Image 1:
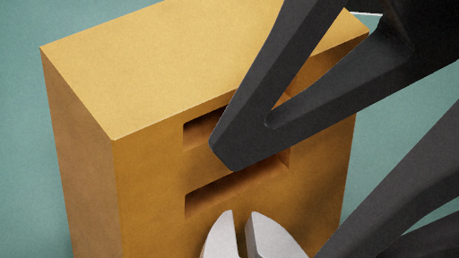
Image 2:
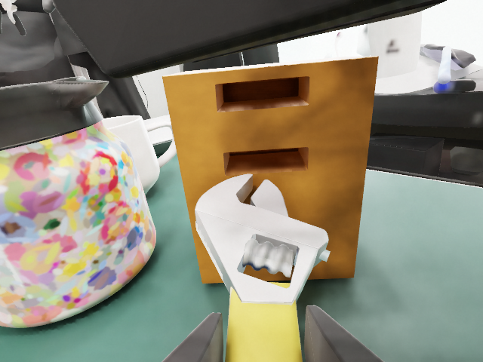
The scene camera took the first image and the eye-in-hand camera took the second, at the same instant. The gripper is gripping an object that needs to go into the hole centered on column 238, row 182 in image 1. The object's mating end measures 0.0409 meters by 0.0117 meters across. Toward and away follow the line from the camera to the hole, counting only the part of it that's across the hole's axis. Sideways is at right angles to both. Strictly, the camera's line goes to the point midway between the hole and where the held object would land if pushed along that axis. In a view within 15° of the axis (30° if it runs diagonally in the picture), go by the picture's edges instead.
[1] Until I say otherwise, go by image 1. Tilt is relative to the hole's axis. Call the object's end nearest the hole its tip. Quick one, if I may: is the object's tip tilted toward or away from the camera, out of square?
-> Toward

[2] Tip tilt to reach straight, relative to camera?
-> 11° away from the camera.

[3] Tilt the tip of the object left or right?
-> Left

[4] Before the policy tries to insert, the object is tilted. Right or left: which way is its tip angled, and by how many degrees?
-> Right, 7 degrees

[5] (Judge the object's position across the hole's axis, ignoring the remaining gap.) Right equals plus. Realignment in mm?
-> 12.3 mm

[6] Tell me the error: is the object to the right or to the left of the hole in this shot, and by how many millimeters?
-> To the left, 12.3 millimeters

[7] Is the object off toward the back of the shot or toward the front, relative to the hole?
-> Toward the back

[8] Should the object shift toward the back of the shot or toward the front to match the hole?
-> Toward the front

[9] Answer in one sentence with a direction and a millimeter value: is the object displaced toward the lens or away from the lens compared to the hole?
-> It is displaced 2.8 mm away from the lens.

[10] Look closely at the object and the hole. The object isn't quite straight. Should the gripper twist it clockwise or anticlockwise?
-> anticlockwise

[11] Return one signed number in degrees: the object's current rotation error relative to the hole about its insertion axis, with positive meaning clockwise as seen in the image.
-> 6
